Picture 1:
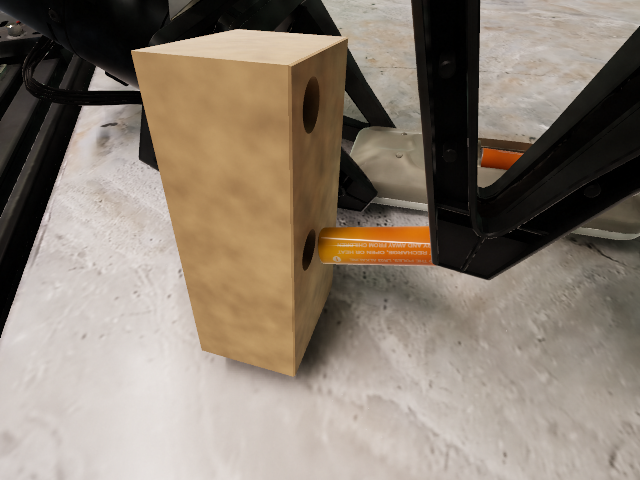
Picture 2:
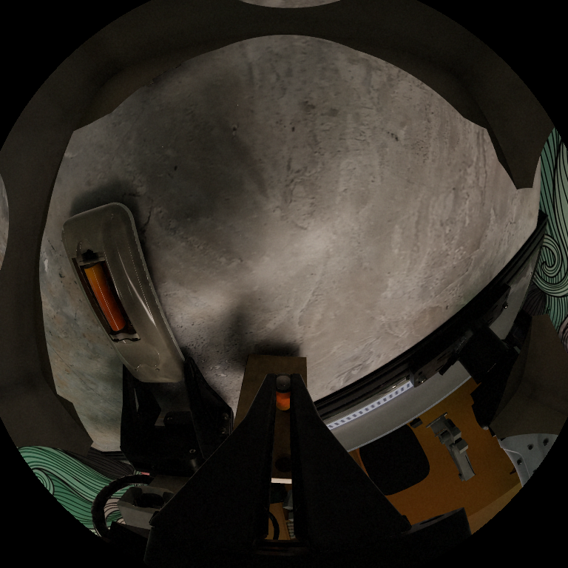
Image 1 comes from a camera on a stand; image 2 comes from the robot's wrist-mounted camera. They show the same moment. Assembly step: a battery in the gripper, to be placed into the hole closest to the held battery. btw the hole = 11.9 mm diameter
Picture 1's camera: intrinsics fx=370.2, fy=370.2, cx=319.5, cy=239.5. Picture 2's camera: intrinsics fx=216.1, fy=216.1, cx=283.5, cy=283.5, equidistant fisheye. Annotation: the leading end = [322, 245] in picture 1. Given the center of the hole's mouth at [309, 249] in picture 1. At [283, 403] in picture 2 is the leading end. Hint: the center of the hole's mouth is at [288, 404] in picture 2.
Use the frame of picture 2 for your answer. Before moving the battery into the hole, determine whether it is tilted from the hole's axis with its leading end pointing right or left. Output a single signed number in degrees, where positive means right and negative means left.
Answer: +0.4

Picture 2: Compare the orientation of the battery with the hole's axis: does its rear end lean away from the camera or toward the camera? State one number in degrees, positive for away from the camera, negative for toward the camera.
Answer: -12.9

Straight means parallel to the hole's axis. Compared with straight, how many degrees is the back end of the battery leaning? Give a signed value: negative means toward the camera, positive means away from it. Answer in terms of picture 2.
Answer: -12.9°
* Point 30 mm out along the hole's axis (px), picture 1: [418, 272]
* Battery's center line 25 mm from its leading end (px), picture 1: [412, 246]
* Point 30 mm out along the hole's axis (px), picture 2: [289, 381]
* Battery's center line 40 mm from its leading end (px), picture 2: [283, 384]
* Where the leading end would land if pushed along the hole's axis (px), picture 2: [283, 404]
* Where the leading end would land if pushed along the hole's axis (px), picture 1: [312, 243]
